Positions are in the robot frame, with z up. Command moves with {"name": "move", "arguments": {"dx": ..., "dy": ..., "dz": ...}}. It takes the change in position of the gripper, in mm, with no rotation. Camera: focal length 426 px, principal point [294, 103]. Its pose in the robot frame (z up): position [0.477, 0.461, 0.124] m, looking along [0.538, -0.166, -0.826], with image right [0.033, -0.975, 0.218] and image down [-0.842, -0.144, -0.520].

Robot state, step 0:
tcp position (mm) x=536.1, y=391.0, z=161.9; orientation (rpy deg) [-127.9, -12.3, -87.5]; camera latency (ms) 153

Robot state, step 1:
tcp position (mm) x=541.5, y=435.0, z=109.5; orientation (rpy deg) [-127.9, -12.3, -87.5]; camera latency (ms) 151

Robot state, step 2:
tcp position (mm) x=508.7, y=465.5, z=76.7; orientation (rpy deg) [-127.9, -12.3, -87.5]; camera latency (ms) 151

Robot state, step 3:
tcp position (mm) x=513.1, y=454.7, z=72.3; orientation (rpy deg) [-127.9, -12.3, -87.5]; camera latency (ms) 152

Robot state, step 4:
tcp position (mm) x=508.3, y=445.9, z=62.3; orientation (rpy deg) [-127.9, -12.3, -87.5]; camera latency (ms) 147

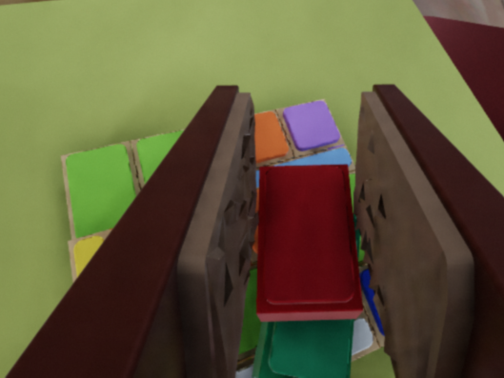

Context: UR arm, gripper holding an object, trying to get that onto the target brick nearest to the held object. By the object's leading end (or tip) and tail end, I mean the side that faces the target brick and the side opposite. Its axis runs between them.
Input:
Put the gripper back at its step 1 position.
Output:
{"name": "move", "arguments": {"dx": 33.2, "dy": -10.9, "dz": 47.2}}
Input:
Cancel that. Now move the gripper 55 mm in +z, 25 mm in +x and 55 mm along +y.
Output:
{"name": "move", "arguments": {"dx": 25.0, "dy": 55.0, "dz": 55.0}}
